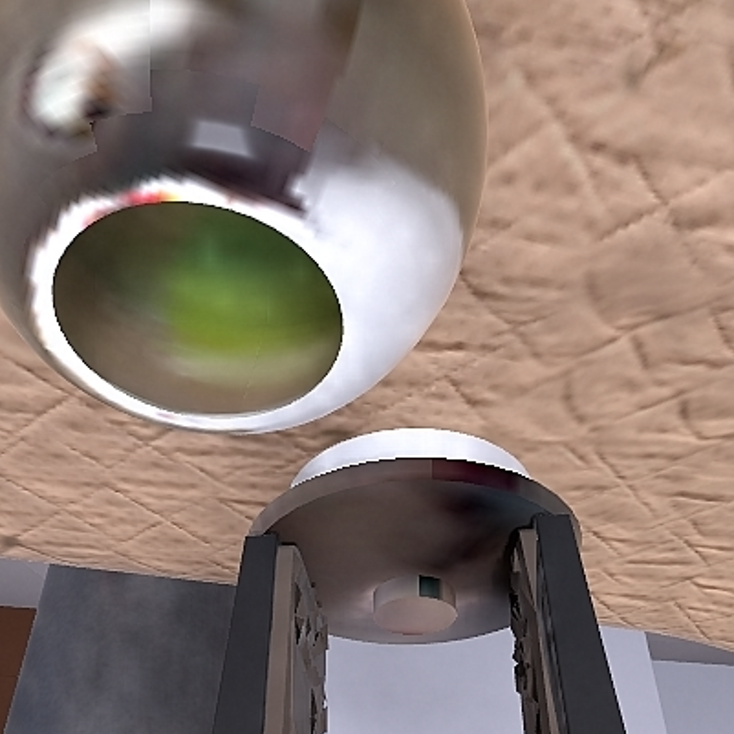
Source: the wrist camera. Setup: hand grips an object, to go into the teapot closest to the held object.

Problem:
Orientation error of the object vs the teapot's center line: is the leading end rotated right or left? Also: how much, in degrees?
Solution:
0 deg
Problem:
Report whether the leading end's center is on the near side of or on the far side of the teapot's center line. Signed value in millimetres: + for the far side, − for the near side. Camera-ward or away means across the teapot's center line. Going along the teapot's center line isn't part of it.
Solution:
15.9
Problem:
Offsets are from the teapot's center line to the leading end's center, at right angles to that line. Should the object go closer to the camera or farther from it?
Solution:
Closer
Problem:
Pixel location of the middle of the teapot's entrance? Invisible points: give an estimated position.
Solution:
[201, 325]
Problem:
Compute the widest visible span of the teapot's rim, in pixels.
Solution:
296 px
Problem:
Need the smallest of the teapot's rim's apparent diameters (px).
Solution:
211 px
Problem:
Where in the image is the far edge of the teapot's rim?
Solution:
[209, 418]
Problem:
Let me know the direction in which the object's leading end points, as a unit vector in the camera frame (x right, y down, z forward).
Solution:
[0.00, -0.81, 0.59]
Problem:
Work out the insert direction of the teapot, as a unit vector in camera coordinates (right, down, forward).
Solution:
[0.00, -0.80, 0.60]
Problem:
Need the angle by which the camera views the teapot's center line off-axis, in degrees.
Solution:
44 deg
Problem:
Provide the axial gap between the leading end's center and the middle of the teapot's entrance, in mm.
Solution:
17.5 mm
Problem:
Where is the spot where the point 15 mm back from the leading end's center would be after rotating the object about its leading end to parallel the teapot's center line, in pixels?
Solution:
[413, 599]
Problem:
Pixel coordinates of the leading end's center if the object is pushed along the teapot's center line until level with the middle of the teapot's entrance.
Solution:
[407, 415]
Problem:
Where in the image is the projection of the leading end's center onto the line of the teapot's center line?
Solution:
[183, 421]
